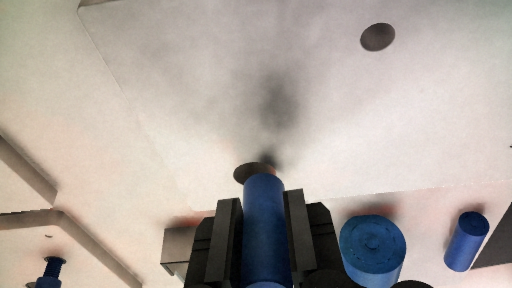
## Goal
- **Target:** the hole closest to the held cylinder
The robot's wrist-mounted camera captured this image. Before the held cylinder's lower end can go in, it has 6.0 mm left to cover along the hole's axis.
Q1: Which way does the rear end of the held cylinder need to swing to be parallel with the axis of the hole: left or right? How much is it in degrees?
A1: Right, 1°

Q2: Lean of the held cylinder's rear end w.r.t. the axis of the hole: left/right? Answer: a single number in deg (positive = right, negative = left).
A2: -1

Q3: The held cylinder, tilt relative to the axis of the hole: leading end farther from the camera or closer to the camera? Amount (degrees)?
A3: Farther, 19°

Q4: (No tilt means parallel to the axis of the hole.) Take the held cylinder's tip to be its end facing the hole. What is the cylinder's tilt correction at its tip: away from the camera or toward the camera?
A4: The tip needs 19° toward the camera.

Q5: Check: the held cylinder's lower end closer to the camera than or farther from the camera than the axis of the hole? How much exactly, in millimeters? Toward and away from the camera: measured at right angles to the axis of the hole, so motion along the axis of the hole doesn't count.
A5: Farther, 1 mm
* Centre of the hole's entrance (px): (254, 175)
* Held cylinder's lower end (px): (264, 188)
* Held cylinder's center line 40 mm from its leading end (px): (265, 272)
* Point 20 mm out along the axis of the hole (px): (255, 220)
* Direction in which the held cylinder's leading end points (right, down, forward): [0.01, -0.54, 0.84]
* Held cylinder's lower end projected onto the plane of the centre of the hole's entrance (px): (263, 175)
